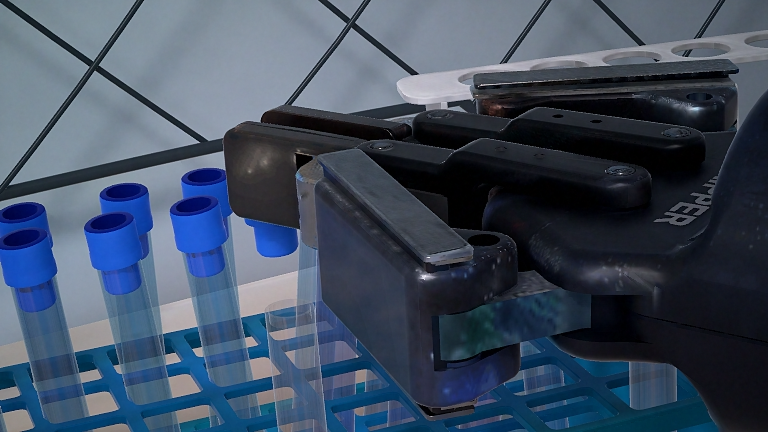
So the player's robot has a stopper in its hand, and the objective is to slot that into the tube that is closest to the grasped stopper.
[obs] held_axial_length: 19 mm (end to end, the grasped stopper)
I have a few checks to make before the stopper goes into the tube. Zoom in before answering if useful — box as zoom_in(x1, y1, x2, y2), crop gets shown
zoom_in(170, 200, 310, 340)
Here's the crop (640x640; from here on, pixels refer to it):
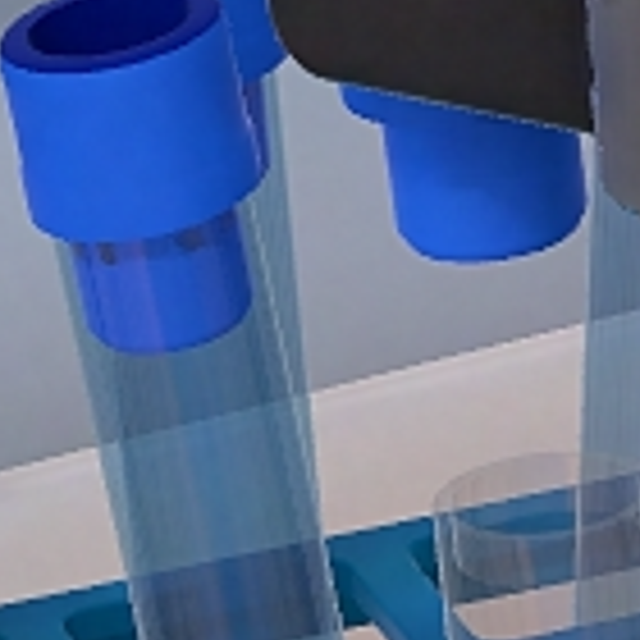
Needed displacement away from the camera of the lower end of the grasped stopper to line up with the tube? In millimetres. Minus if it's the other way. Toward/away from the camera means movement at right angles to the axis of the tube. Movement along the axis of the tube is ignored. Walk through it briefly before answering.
Lower end at (494,231), tube at (546,496)
Gap along the axis ≈ 12.6 mm
Pushed straight in, it lands at (518,456)
Its miss has a component of 42.2 px farther from the camera
Scale that way ≈ 7.4 px/mm
Offset = 42.2 / 7.4 = 5.7 mm
Answer: -5.7
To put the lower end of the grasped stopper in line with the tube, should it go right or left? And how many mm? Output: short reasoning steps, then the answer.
Lower end at (494,231), tube at (546,496)
Gap along the axis ≈ 12.6 mm
Pushed straight in, it lands at (518,456)
Its miss has a component of 24.0 px left
Scale that way ≈ 19.38 px/mm
Offset = 24.0 / 19.38 = 1.2 mm
Answer: right, 1.2 mm
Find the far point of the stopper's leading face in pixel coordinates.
(491,197)
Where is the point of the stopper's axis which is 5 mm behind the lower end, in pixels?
(482,140)
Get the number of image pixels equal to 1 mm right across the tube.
19.5
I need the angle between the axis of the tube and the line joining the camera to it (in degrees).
67°
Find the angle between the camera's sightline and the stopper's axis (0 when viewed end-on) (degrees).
69°
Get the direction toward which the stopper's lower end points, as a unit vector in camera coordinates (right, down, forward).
[0.11, 0.93, 0.34]
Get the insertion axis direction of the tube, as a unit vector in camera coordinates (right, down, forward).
[0.08, 0.94, 0.34]
